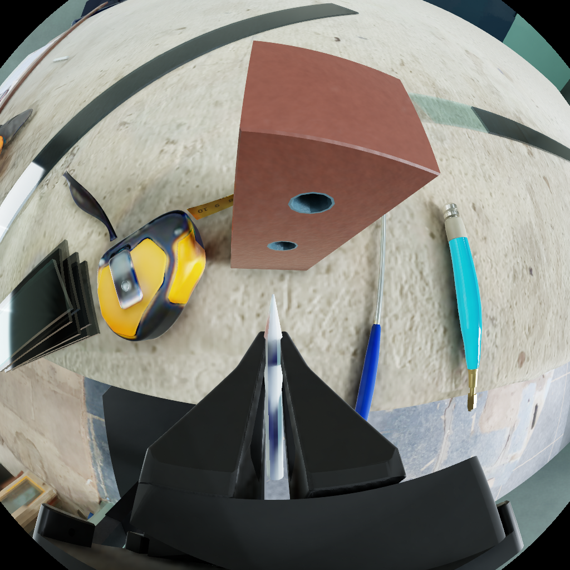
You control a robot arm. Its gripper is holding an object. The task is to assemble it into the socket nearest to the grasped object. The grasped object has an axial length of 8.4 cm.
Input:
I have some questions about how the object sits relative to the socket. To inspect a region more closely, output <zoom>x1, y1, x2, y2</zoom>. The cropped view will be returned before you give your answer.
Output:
<zoom>190, 170, 390, 370</zoom>
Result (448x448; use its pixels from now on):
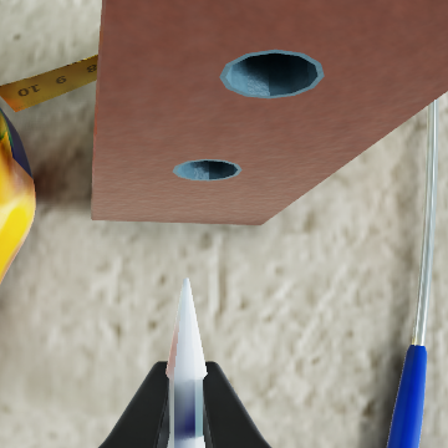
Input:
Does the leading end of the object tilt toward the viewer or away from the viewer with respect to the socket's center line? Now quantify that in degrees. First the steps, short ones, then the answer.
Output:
If it were straight, the object would be seen about 83° from end-on
It's seen about 83° from end-on
Its rear end leans 83 - 83 = 0°
Final answer: 0°
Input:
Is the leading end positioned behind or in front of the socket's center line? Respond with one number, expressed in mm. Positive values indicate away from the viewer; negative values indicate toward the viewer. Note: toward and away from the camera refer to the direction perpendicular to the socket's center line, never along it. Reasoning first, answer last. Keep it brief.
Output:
Leading end at (186, 278), socket at (207, 170)
Gap along the axis ≈ 23.4 mm
Pushed straight in, it lands at (185, 159)
Its miss has a component of 11.9 px toward the viewer
Scale that way ≈ 1.61 px/mm
Offset = 11.9 / 1.61 = 7.4 mm
Final answer: -7.4
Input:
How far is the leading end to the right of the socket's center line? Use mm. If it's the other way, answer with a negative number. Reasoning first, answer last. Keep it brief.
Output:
Leading end at (186, 278), socket at (207, 170)
Gap along the axis ≈ 23.4 mm
Pushed straight in, it lands at (185, 159)
Its miss has a component of 21.8 px to the left
Scale that way ≈ 4.97 px/mm
Offset = 21.8 / 4.97 = 4.4 mm
Final answer: -4.4
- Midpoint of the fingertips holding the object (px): (186, 384)
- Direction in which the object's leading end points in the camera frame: [-0.01, -0.99, 0.16]
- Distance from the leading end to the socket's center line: 8.6 mm
